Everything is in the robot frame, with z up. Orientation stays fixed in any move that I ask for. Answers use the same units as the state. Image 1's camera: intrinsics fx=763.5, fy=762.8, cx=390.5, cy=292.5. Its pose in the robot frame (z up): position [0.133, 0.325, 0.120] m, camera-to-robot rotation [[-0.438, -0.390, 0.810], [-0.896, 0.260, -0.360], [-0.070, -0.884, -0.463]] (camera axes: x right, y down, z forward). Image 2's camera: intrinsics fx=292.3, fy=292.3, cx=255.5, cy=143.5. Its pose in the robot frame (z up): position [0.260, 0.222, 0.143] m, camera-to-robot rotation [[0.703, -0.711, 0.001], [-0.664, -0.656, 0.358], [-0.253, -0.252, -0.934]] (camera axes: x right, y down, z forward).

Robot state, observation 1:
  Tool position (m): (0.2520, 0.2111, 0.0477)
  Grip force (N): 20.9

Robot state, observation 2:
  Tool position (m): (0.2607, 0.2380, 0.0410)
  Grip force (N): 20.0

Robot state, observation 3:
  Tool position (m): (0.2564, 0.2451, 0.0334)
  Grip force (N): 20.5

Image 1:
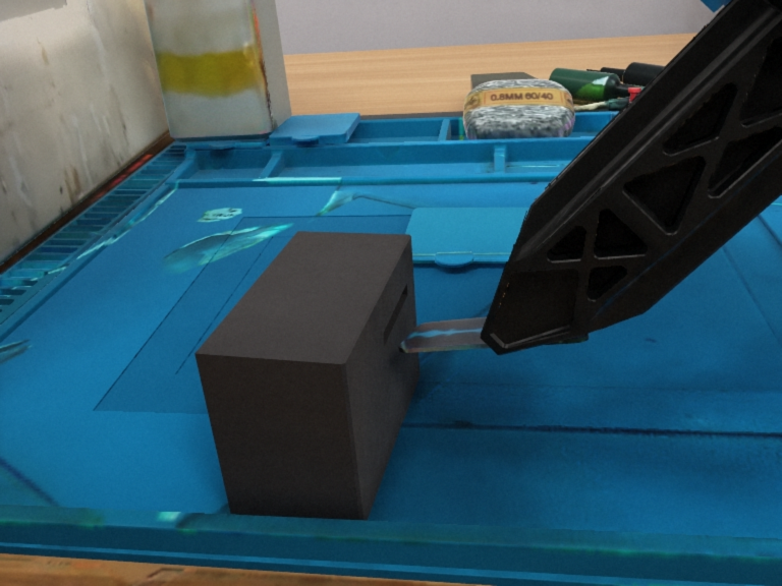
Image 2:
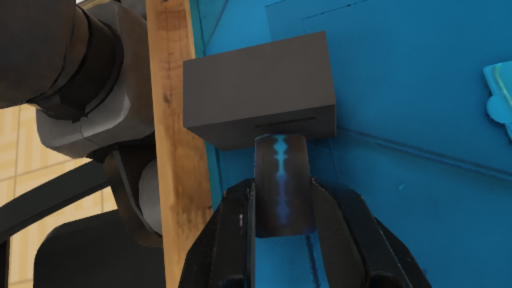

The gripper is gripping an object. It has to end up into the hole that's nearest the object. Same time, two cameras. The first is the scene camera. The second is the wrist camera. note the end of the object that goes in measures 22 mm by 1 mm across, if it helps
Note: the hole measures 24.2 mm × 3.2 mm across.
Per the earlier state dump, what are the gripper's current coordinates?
(0.2564, 0.2451, 0.0334)
